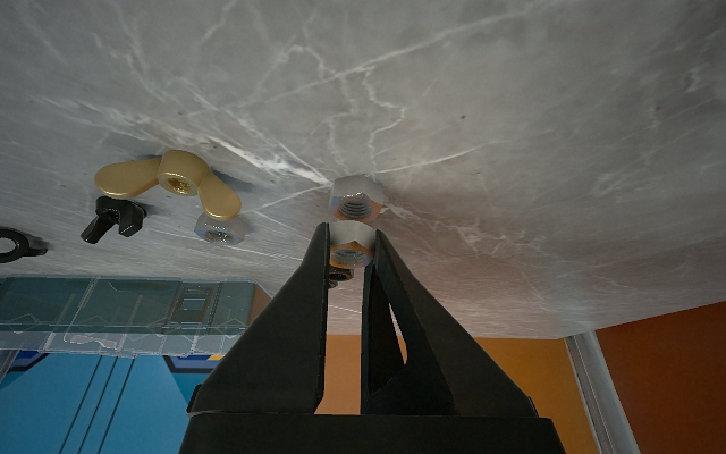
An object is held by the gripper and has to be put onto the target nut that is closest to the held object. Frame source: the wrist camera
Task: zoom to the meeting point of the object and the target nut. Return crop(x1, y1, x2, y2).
crop(300, 160, 430, 290)
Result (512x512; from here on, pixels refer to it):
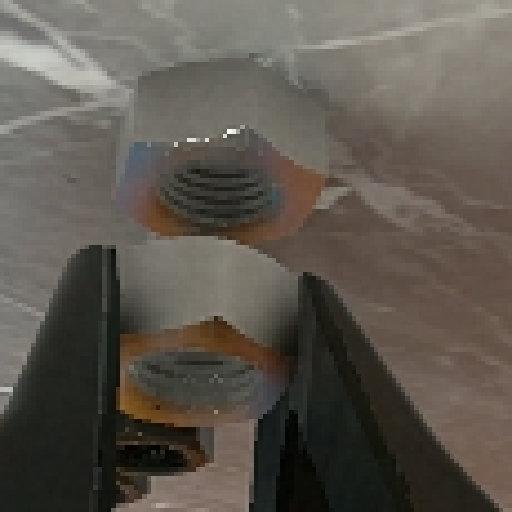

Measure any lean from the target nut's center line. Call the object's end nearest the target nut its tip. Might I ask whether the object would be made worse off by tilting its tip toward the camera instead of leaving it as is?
No

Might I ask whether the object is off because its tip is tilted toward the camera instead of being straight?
No
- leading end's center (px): (196, 290)
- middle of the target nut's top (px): (217, 200)
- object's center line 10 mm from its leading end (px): (192, 367)
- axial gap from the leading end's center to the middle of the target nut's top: 11.1 mm
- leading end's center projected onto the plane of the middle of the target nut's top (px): (199, 209)
